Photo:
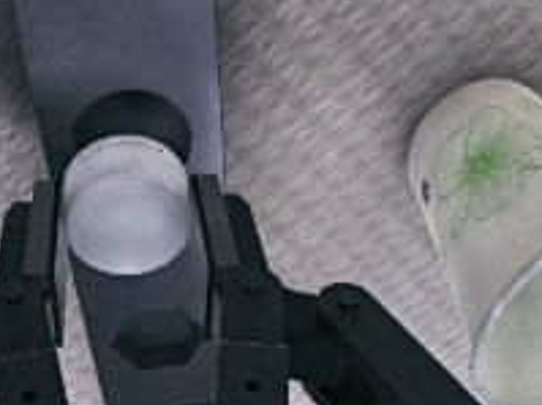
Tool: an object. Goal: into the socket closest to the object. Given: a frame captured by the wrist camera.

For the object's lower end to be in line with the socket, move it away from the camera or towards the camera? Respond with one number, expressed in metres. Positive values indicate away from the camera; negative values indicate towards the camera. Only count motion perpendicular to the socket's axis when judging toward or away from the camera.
-0.0070
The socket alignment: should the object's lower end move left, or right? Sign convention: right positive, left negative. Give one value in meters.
0.0022
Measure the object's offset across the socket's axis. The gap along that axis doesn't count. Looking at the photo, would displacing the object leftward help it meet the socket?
No
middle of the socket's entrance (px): (130, 144)
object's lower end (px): (125, 186)
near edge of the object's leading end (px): (121, 134)
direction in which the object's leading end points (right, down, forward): [-0.07, -0.63, 0.77]
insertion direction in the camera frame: [-0.08, -0.63, 0.77]
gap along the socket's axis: 0.0095 m
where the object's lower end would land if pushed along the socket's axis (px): (124, 166)
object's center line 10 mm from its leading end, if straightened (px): (127, 209)
